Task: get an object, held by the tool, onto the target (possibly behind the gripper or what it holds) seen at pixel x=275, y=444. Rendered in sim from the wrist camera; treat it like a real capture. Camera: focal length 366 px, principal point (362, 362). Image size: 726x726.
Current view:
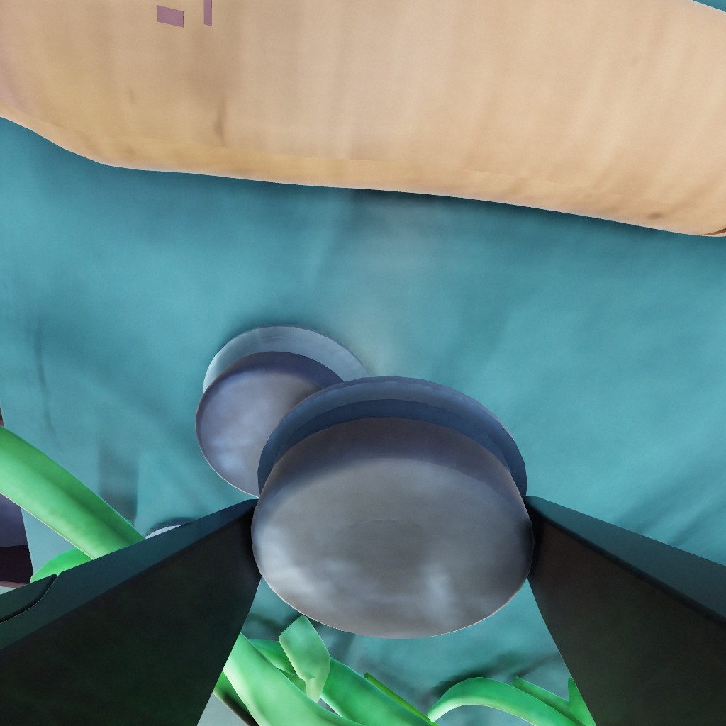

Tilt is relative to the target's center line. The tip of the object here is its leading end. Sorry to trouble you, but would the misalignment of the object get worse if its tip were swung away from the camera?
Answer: No
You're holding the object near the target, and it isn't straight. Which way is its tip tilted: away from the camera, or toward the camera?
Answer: toward
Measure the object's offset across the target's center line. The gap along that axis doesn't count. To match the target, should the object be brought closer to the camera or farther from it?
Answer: Farther
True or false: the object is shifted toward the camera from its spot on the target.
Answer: True
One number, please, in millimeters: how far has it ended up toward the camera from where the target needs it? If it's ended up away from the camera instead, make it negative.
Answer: +11.5 mm
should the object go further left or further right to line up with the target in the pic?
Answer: further left
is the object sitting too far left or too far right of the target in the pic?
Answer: too far right
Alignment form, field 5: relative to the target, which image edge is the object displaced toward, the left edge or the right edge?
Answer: Right edge
